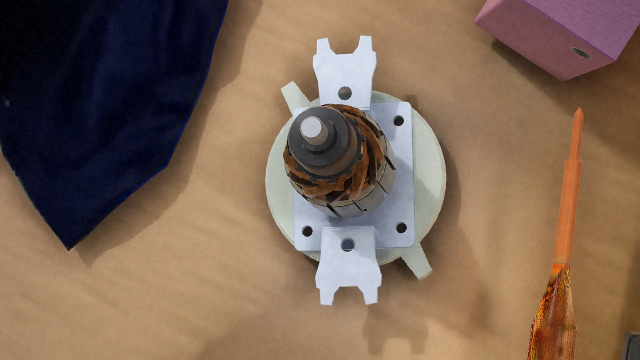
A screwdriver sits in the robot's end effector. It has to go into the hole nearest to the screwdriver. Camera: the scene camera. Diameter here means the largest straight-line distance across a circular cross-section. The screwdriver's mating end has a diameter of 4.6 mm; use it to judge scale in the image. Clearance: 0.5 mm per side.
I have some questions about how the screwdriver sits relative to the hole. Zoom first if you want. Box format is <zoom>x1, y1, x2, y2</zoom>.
<zoom>420, 10, 640, 230</zoom>
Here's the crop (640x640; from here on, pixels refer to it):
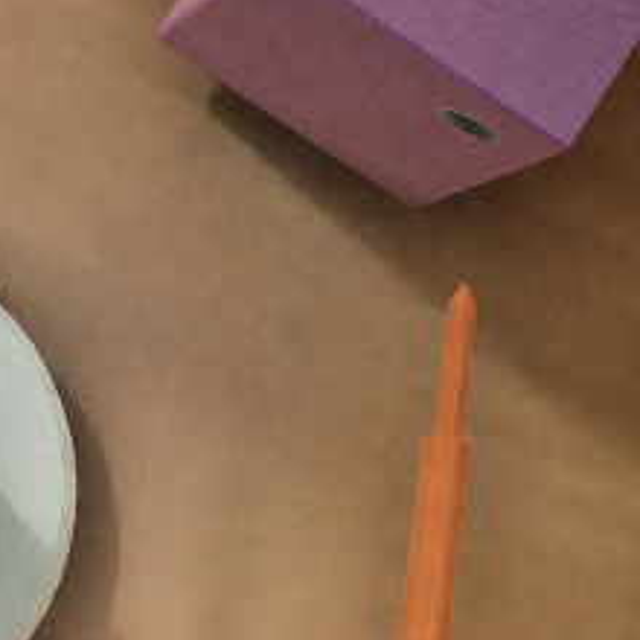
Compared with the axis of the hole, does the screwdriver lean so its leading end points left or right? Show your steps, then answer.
Leading end at (465, 284)
20 mm back along its center line: (440, 492)
If it were straight, that would be at (352, 460)
The difference has a component of 91.5 px right
At about 10.7 px/mm, that's 91.5 / 10.7 = 8.6 mm
Its back end leans asin(8.6 / 20) = 25° that way, so its leading end points left
Final answer: left
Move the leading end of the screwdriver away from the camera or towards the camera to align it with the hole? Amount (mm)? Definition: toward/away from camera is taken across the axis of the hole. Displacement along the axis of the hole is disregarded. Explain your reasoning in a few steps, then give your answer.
Leading end at (465, 284), hole at (469, 126)
Gap along the axis ≈ 12.6 mm
Pushed straight in, it lands at (535, 173)
Its miss has a component of 6.6 px away from the camera
Scale that way ≈ 2.57 px/mm
Offset = 6.6 / 2.57 = 2.6 mm
Final answer: towards, 2.6 mm
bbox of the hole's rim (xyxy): [443, 109, 495, 142]
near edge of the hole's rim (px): (472, 119)
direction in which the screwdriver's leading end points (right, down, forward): [0.13, -0.99, 0.06]
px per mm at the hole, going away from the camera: 2.6
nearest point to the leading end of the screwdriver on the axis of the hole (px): (398, 236)
